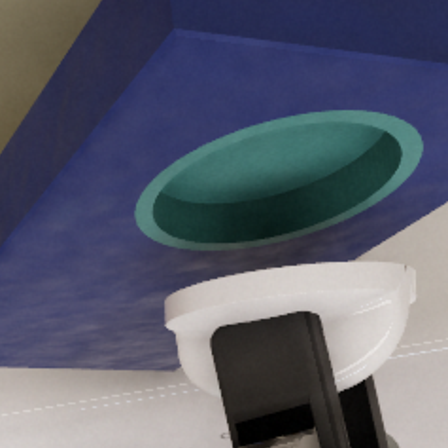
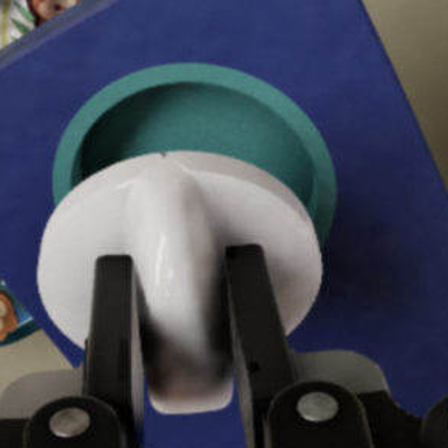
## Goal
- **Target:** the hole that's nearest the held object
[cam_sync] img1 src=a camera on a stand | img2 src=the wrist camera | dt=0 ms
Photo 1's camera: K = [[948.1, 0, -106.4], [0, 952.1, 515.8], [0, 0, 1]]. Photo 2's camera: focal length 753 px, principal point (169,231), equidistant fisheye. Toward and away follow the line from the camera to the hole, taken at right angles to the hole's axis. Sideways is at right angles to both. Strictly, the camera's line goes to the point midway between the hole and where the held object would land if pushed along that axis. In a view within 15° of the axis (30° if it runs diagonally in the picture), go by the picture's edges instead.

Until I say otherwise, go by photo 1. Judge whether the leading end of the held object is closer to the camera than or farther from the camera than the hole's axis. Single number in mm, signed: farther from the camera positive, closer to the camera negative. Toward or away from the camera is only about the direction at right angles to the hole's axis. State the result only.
-0.4
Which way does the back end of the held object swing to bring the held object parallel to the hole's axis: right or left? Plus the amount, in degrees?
right, 6 deg
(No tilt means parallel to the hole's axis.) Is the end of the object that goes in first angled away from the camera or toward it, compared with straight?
toward
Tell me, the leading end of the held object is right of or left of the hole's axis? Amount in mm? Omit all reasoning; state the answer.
left, 0.4 mm
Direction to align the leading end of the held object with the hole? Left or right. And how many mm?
right, 0.4 mm
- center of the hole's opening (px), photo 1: (271,190)
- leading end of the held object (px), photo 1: (284,289)
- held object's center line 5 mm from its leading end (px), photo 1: (285,312)
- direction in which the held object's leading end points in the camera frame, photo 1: [-0.05, -1.00, -0.03]
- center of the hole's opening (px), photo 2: (192,198)
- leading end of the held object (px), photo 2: (179,264)
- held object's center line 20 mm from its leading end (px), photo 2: (183,349)
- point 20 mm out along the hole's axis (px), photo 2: (184,252)
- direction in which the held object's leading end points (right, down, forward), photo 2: [-0.03, -0.66, 0.75]
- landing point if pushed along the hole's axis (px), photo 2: (189,199)
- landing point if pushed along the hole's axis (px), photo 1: (269,189)
